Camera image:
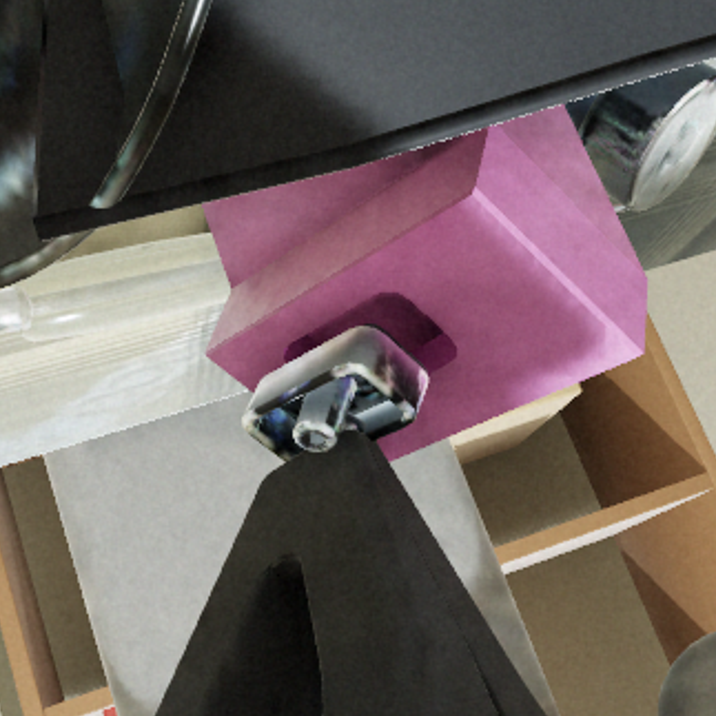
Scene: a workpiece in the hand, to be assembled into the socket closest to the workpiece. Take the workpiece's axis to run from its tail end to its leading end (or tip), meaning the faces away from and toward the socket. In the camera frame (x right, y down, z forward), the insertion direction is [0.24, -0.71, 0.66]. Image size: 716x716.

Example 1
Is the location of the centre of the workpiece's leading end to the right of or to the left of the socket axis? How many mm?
2.2 mm left
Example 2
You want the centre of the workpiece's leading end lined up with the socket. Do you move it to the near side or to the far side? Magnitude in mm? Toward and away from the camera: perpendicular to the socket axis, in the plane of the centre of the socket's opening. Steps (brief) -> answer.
Leading end at (341, 375), socket at (369, 354)
Gap along the axis ≈ 6.3 mm
Pushed straight in, it lands at (354, 335)
Its miss has a component of 14.4 px to the near side
Scale that way ≈ 5.8 px/mm
Offset = 14.4 / 5.8 = 2.5 mm
Answer: 2.5 mm to the far side
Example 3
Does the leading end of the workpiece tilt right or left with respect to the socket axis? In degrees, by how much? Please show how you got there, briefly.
Leading end at (341, 375)
10 mm back along its center line: (322, 448)
If it were straight, that would be at (320, 446)
The difference has a component of 2.3 px right
At about 9.65 px/mm, that's 2.3 / 9.65 = 0.2 mm
Its tail end leans asin(0.2 / 10) = 1° that way, so its leading end points left
Answer: 1 degree left
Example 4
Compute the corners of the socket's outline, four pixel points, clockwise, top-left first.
(272, 353), (392, 284), (471, 355), (348, 414)
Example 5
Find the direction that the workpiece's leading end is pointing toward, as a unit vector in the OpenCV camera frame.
[0.22, -0.73, 0.65]
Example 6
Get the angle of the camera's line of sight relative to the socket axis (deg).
49
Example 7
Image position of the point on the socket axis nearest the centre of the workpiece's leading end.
(357, 395)
